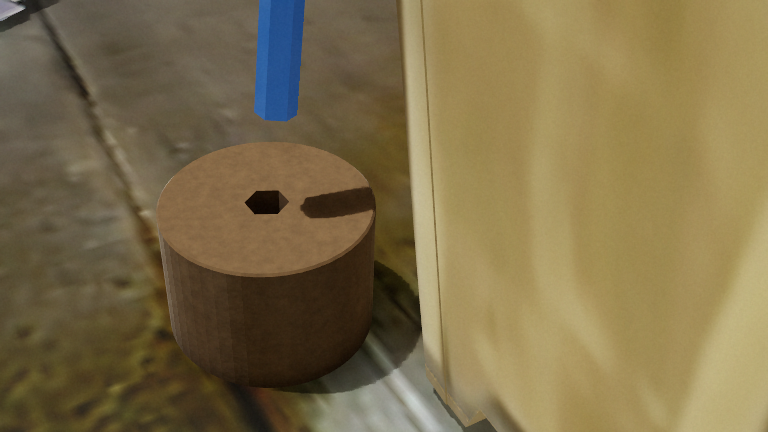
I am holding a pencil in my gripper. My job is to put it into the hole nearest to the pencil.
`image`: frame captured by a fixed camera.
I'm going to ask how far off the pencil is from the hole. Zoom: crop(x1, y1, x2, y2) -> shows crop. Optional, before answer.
crop(90, 0, 410, 320)
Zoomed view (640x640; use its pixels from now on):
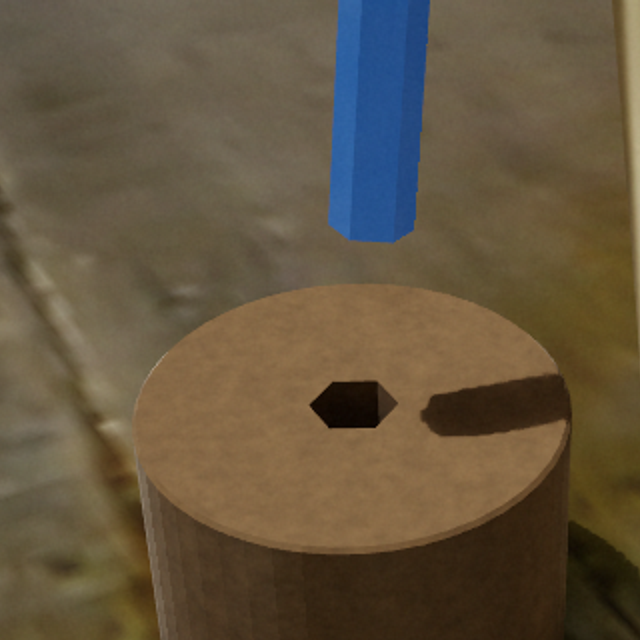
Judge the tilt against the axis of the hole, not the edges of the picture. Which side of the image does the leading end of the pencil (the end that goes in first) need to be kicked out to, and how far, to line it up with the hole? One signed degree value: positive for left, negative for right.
-5°
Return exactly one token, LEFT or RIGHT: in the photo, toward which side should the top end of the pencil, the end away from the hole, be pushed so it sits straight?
LEFT
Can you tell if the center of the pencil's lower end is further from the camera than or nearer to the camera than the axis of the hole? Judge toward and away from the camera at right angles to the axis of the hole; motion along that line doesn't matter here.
nearer
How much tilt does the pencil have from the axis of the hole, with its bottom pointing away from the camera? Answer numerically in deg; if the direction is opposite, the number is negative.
-10
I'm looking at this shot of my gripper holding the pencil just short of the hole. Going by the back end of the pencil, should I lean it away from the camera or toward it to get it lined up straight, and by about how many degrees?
Toward the camera, 10°
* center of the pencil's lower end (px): [371, 226]
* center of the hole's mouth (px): [353, 404]
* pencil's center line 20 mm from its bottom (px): [381, 50]
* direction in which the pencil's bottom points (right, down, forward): [-0.10, 0.88, 0.47]
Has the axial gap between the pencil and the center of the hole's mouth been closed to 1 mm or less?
no
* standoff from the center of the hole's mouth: 25 mm
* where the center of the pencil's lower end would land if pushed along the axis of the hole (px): [379, 408]
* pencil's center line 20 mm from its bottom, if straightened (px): [364, 63]
